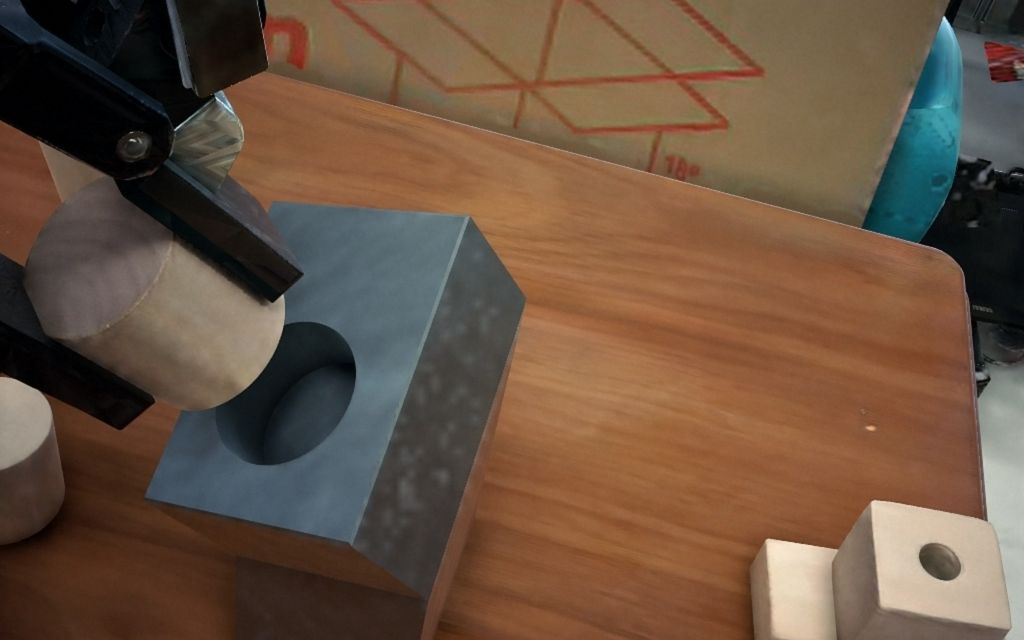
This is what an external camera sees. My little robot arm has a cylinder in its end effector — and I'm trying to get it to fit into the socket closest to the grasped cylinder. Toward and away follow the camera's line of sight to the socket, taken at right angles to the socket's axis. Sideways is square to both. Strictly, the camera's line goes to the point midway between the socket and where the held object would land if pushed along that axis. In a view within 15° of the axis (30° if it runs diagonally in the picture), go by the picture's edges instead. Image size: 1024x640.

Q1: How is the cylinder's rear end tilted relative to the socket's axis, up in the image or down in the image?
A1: Down
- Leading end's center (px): (214, 332)
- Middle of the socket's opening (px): (284, 391)
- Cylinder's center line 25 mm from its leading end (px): (116, 269)
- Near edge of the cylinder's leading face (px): (262, 373)
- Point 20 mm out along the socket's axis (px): (227, 343)
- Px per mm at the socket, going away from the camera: 4.1
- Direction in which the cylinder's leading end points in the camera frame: [0.40, 0.40, 0.82]
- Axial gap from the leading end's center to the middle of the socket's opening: 23.7 mm
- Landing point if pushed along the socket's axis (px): (283, 391)
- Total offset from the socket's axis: 0.4 mm
